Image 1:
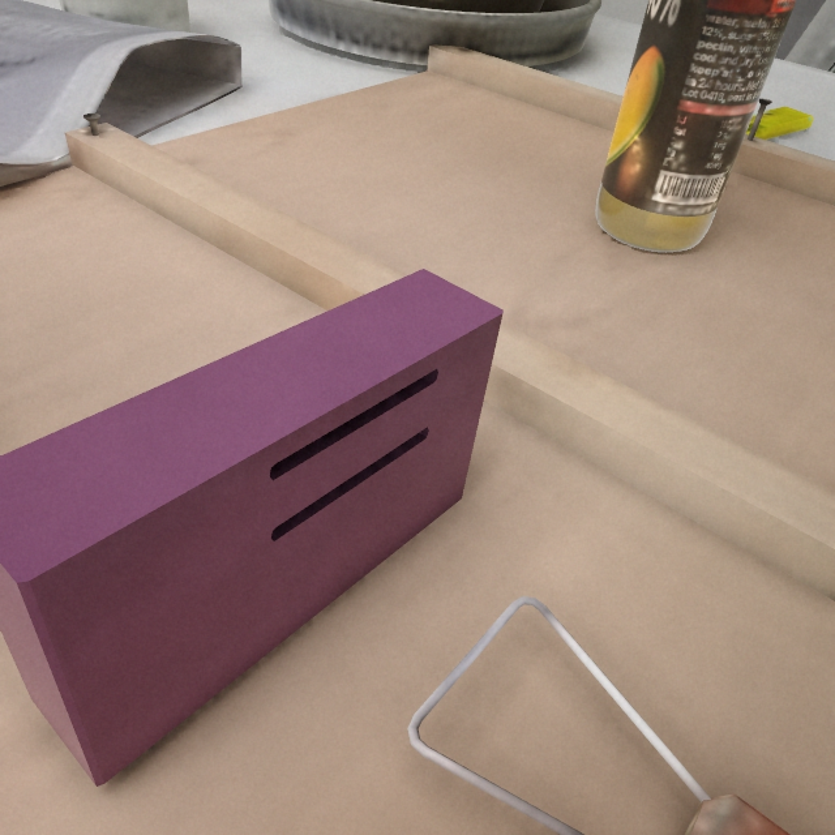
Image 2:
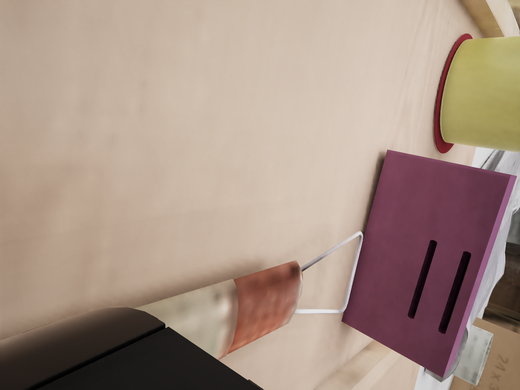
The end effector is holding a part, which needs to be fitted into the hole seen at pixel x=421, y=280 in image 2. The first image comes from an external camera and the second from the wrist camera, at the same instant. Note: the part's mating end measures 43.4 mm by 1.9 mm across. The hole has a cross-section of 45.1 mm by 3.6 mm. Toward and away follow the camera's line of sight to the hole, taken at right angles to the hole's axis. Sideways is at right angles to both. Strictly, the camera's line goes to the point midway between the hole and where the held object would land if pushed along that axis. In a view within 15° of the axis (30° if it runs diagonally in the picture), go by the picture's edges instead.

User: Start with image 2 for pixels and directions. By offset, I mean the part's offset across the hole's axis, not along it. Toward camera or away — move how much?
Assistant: 14.6 mm toward the camera.
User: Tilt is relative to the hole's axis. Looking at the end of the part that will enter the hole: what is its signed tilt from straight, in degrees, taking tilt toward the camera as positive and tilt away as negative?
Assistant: 3°
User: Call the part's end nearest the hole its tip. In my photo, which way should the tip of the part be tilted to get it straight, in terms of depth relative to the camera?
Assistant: Away from the camera
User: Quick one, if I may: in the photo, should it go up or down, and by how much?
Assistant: Down, 18.3 mm
